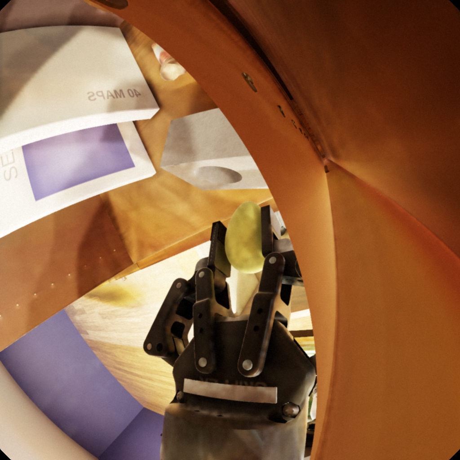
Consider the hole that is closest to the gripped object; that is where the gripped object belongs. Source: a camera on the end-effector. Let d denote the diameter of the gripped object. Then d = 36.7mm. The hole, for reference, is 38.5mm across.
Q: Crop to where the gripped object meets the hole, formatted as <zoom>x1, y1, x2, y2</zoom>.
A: <zoom>140, 130, 340, 330</zoom>
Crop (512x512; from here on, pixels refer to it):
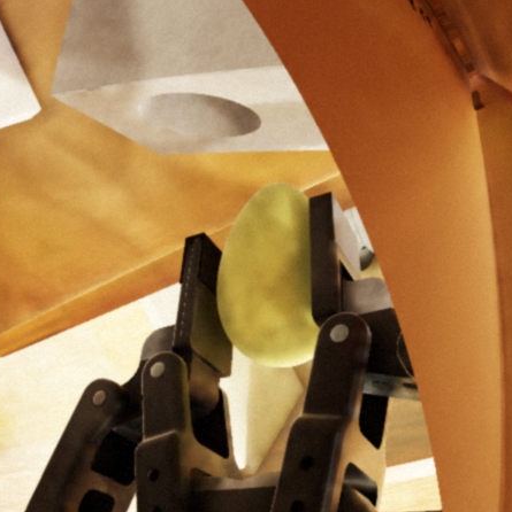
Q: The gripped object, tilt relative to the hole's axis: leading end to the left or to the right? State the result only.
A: Left
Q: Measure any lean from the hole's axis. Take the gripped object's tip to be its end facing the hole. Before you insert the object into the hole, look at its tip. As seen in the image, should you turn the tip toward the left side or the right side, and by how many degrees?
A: The right side, 7 degrees
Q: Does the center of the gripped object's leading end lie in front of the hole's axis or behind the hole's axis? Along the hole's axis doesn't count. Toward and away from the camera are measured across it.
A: In front
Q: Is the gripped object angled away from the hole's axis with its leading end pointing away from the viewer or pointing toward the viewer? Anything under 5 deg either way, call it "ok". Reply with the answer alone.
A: ok
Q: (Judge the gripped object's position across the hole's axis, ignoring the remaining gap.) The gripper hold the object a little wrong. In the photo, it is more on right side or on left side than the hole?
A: Right side
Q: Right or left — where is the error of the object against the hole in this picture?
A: Right
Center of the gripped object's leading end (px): (278, 183)
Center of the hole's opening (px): (199, 117)
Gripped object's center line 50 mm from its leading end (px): (282, 353)
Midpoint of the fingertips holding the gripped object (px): (272, 237)
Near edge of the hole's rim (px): (197, 93)
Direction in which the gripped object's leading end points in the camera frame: [-0.01, -0.99, 0.16]
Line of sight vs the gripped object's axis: 73 deg
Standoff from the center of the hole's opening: 19.1 mm
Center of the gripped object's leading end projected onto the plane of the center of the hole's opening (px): (284, 124)
